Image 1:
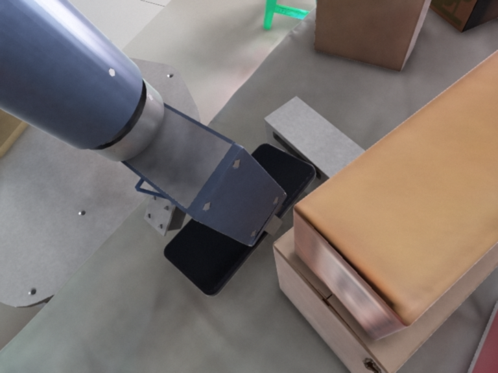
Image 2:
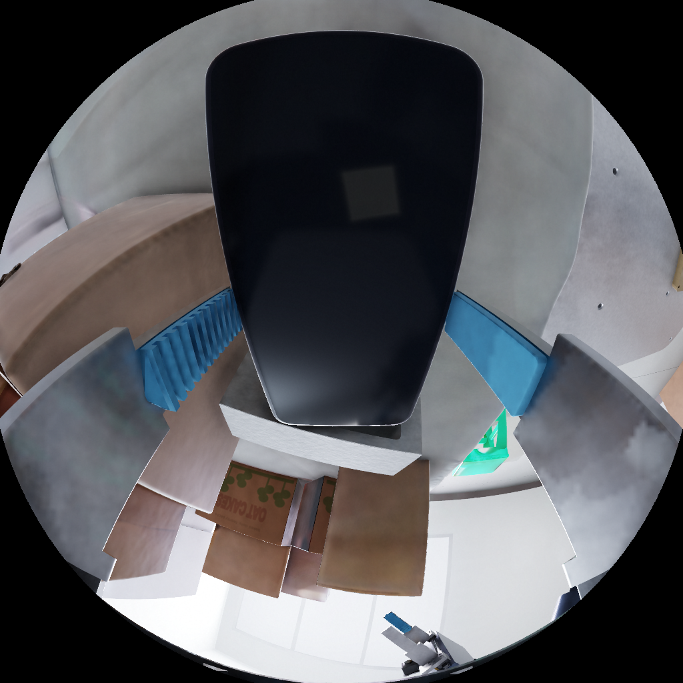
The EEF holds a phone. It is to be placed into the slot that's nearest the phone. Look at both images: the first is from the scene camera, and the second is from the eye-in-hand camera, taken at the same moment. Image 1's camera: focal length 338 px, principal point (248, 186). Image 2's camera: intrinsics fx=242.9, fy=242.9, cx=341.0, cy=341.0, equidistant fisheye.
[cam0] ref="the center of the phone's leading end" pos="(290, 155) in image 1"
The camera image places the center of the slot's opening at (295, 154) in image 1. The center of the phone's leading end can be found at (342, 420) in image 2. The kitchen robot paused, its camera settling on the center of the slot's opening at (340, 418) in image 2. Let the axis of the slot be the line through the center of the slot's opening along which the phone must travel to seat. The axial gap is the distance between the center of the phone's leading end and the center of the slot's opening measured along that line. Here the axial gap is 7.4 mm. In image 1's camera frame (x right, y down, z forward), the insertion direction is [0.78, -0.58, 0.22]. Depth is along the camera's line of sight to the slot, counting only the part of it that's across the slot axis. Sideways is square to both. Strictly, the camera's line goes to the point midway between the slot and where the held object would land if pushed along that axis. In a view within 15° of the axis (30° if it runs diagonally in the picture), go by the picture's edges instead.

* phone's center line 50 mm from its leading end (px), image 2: (342, 359)
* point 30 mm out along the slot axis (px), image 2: (351, 392)
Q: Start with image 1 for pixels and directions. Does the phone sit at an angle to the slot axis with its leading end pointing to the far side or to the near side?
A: far side
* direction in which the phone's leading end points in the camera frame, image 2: [0.00, 0.76, 0.65]
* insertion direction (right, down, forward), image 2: [-0.20, 0.70, 0.68]
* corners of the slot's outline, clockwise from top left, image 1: (272, 130), (321, 174), (320, 180), (273, 137)
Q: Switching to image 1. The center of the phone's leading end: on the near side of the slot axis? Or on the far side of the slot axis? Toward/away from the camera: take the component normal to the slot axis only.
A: near side
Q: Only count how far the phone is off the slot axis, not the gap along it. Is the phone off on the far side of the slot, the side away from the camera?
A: No
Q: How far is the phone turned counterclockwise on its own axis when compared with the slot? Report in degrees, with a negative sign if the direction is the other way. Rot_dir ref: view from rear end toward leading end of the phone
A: +9
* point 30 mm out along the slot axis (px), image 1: (275, 170)
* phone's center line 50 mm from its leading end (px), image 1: (261, 188)
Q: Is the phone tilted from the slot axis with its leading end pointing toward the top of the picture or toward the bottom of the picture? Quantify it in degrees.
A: up, 11°
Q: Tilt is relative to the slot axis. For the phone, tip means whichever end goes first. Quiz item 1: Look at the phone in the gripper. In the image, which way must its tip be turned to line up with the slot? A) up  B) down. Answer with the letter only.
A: B
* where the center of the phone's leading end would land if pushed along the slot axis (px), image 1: (295, 152)
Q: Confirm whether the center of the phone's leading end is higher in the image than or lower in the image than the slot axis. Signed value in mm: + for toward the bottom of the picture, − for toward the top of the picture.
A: -2.7
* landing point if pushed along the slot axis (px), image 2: (339, 425)
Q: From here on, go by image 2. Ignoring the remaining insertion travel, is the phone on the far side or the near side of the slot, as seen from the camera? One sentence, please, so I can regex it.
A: It is on the near side.
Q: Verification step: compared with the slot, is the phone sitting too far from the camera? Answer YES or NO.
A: NO
